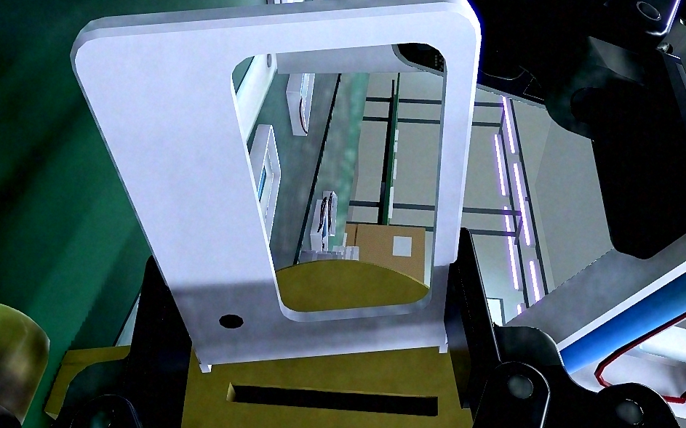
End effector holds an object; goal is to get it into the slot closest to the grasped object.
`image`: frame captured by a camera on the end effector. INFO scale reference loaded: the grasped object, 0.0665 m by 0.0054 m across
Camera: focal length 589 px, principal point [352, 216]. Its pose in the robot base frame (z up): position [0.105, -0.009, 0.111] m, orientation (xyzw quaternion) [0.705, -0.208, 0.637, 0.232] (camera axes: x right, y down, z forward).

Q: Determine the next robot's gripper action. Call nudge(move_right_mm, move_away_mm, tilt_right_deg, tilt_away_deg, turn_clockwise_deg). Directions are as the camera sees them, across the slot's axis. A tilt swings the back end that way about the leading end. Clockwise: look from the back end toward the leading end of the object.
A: nudge(-0.1, -0.2, 0, -9, 9)
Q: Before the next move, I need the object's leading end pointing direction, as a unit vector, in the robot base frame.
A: [0.15, -0.99, 0.04]
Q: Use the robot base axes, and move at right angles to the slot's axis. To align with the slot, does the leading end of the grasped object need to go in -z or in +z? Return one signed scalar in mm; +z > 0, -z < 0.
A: 0.0
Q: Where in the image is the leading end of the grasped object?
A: [324, 354]
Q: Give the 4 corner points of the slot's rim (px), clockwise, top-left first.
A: [230, 381], [437, 396], [437, 416], [225, 401]
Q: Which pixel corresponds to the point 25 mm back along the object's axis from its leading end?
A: [316, 298]
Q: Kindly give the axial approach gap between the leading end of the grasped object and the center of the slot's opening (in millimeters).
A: 33.7
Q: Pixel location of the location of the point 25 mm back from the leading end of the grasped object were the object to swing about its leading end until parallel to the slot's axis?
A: [317, 311]
